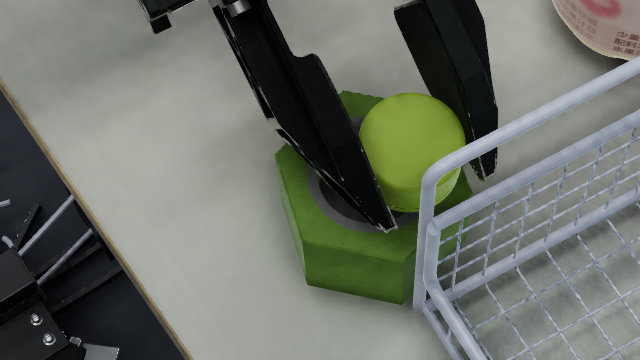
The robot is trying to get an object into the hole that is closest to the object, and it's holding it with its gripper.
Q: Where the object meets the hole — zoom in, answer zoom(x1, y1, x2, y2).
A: zoom(250, 10, 600, 360)
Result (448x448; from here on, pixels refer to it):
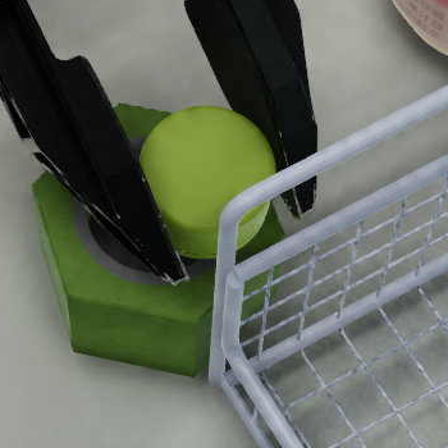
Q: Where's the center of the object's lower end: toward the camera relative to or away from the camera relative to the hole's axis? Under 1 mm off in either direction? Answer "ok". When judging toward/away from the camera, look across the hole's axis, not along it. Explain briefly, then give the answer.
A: Bottom at (201, 196), hole at (156, 208)
Gap along the axis ≈ 5.0 mm
Pushed straight in, it lands at (201, 206)
Its miss has a component of 2.8 px away from the camera
Scale that way ≈ 4.01 px/mm
Offset = 2.8 / 4.01 = 0.7 mm
Final answer: ok
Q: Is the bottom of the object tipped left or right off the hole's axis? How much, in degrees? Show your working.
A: Bottom at (201, 196)
10 mm back along its center line: (205, 179)
If it were straight, that would be at (202, 174)
The difference has a component of 2.5 px right
At about 4.69 px/mm, that's 2.5 / 4.69 = 0.5 mm
Its rear end leans asin(0.5 / 10) = 3° that way, so its bottom points left
Final answer: 3° left
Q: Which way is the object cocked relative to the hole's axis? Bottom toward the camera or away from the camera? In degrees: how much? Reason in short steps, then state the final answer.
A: If it were straight, the object would be seen about 28° from end-on
It's seen about 21° from end-on
Its rear end leans 28 - 21 = 7° toward the camera, so its bottom points away from the camera
Final answer: 7° away
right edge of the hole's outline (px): (228, 209)
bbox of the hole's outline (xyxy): [86, 146, 227, 272]
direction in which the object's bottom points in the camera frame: [-0.01, 0.33, 0.94]
